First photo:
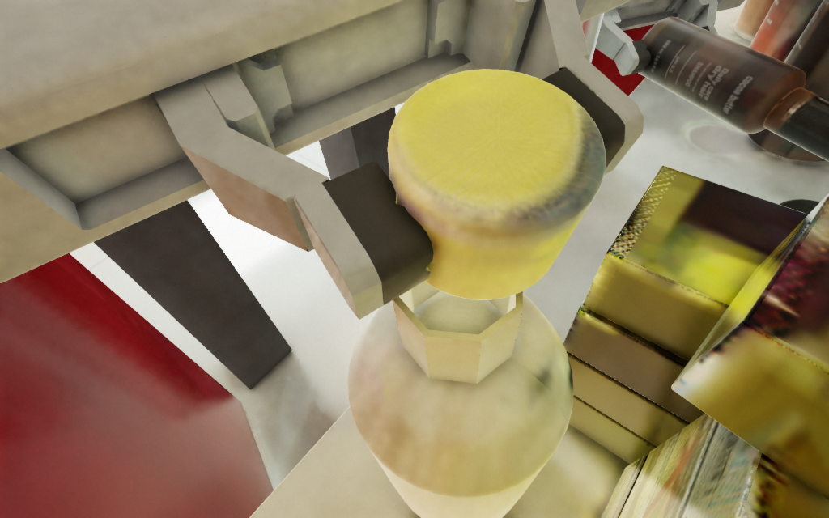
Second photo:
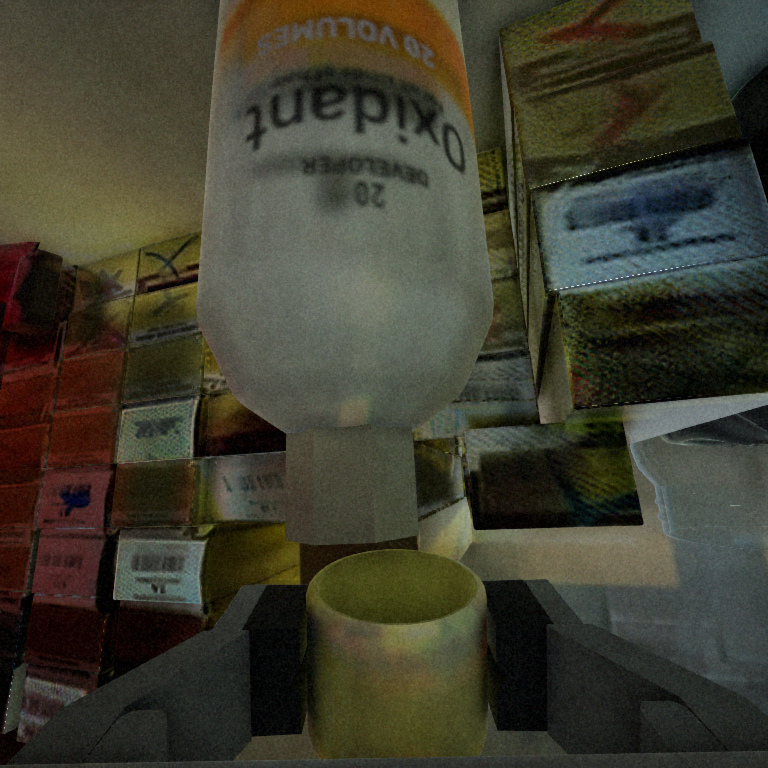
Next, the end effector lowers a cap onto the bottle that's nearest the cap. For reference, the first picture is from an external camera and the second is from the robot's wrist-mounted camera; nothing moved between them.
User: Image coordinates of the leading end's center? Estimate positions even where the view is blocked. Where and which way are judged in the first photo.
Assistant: (475, 226)
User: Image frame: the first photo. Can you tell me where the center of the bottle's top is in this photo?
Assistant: (458, 281)
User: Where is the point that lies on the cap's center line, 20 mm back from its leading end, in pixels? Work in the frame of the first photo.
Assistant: (492, 160)
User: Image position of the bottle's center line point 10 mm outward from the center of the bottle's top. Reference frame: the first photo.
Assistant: (458, 251)
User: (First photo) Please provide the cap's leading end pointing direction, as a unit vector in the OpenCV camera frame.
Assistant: [0.00, 0.47, 0.89]
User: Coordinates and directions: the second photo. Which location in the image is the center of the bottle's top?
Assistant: (355, 534)
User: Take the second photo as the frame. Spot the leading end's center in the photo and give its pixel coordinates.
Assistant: (395, 579)
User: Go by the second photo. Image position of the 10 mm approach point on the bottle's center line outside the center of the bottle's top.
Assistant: (356, 586)
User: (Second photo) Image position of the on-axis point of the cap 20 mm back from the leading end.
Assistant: (397, 687)
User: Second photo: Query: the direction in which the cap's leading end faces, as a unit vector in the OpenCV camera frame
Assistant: [-0.01, -1.00, 0.04]
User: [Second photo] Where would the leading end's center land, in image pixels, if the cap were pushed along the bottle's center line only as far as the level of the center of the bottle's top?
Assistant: (393, 535)
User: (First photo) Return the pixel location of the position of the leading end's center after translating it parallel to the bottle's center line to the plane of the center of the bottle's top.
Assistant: (474, 250)
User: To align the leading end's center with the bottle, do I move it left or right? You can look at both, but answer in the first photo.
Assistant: Left
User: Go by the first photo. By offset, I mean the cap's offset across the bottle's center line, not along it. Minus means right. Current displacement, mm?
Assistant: -3 mm
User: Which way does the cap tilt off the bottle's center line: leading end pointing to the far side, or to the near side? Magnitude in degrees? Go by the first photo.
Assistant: Far side, 10°
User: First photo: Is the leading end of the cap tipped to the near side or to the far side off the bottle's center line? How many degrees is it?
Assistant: Far side, 10°
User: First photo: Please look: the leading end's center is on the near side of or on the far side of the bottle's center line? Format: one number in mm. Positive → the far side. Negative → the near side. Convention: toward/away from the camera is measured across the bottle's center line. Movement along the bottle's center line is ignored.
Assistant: 8
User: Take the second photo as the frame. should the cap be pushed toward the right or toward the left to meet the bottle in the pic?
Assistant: toward the left
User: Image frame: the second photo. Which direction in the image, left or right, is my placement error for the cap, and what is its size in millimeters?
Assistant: Right, 8 mm
